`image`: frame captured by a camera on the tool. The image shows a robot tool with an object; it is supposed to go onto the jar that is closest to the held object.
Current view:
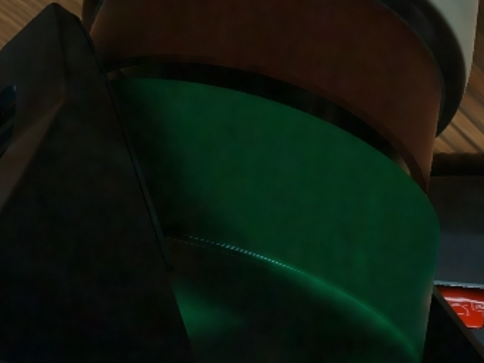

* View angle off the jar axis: 62°
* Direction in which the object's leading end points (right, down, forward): [0.25, -0.82, 0.51]
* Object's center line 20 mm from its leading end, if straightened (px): [188, 324]
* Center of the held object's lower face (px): [221, 204]
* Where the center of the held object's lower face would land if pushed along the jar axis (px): [229, 176]
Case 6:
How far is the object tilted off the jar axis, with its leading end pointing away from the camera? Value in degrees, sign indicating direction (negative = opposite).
0
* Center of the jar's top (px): [236, 170]
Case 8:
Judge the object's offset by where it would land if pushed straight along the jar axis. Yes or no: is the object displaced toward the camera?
No
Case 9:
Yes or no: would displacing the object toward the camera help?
Yes
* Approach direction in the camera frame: [0.25, -0.82, 0.51]
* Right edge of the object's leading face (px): [428, 262]
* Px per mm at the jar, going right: 6.3
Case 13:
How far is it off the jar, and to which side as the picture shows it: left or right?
0.8 mm to the left
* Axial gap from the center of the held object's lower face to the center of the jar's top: 5.2 mm
